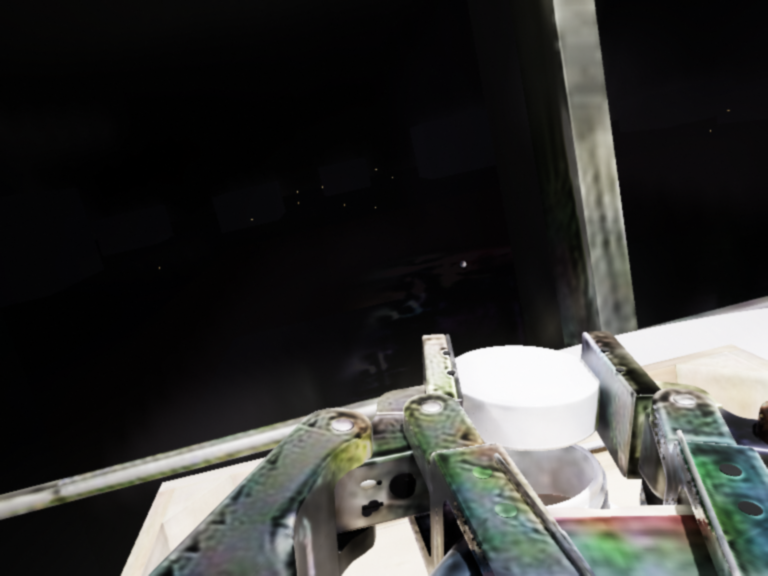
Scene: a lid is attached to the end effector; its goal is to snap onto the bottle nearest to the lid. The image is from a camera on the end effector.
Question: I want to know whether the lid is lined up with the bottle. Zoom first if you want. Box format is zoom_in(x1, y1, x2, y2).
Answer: zoom_in(400, 296, 680, 576)
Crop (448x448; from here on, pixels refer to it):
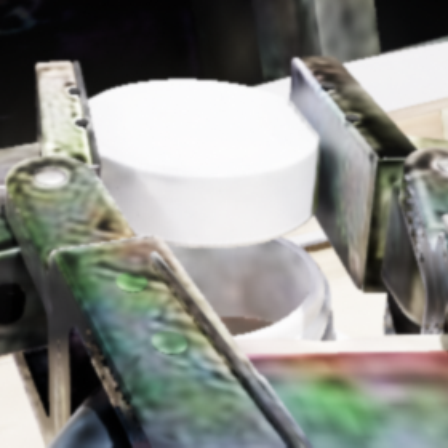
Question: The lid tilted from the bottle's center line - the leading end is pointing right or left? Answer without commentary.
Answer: Left
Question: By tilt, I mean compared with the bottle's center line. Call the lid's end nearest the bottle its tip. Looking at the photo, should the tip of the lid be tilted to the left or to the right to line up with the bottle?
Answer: To the right.
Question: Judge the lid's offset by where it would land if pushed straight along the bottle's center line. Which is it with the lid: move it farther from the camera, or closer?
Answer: Move it closer to the camera, 3 mm.
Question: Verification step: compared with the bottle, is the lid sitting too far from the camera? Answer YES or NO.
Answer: YES
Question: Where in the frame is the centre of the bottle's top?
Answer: (211, 278)
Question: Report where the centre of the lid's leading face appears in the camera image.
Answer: (192, 186)
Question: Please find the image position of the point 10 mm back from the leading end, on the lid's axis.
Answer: (193, 130)
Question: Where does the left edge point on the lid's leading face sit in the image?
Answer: (71, 183)
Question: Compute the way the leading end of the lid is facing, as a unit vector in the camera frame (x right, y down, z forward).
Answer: [0.04, 0.97, 0.26]
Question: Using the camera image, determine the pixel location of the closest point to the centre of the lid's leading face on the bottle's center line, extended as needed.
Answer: (198, 195)
